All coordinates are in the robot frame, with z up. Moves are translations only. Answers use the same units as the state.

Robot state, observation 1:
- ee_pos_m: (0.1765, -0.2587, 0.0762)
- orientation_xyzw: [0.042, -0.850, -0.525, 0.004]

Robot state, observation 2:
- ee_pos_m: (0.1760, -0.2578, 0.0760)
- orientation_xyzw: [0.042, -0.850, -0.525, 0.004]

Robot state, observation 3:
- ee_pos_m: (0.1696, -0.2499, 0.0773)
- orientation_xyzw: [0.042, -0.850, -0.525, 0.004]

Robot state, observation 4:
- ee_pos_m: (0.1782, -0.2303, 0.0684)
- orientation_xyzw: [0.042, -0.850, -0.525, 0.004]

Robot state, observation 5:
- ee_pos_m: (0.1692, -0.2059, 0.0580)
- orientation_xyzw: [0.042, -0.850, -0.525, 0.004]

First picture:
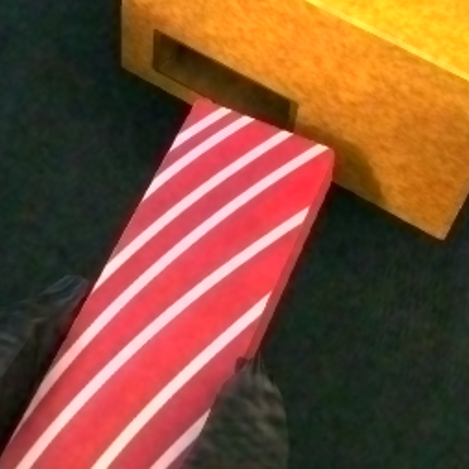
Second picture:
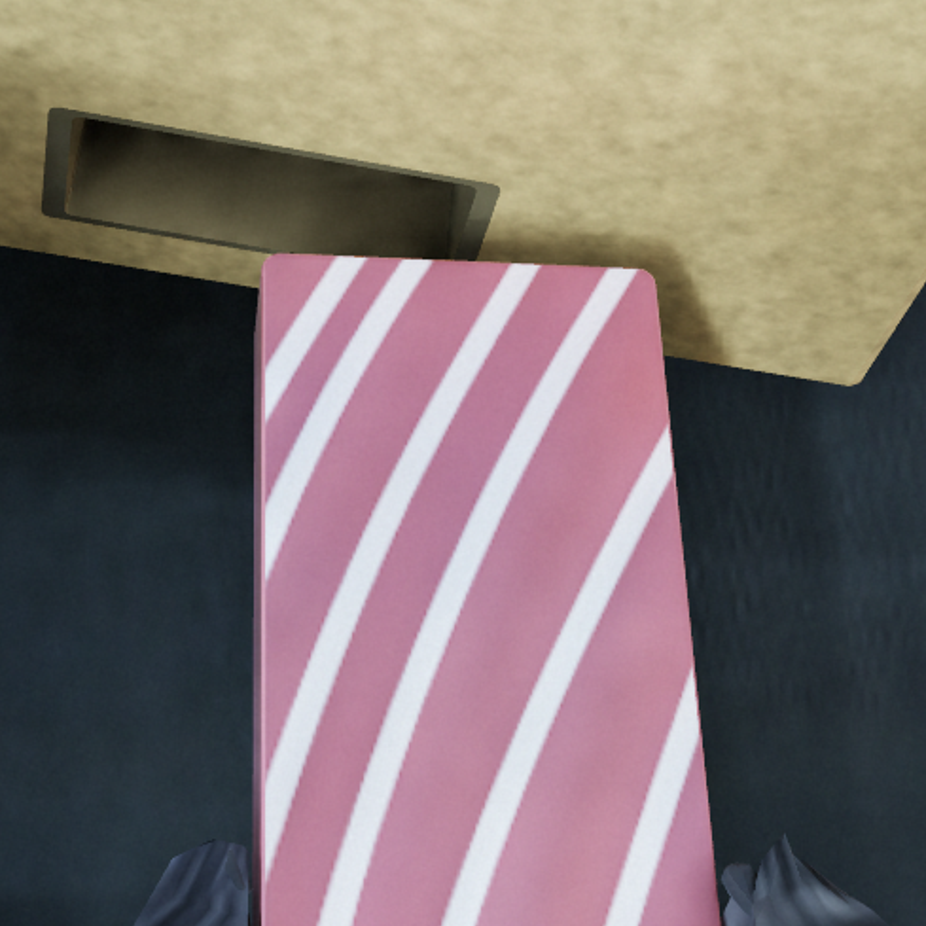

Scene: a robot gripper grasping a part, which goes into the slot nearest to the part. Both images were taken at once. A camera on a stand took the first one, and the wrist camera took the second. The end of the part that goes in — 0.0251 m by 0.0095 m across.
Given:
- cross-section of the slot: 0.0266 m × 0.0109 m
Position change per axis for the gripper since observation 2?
(-0.0068, 0.0519, -0.0180)
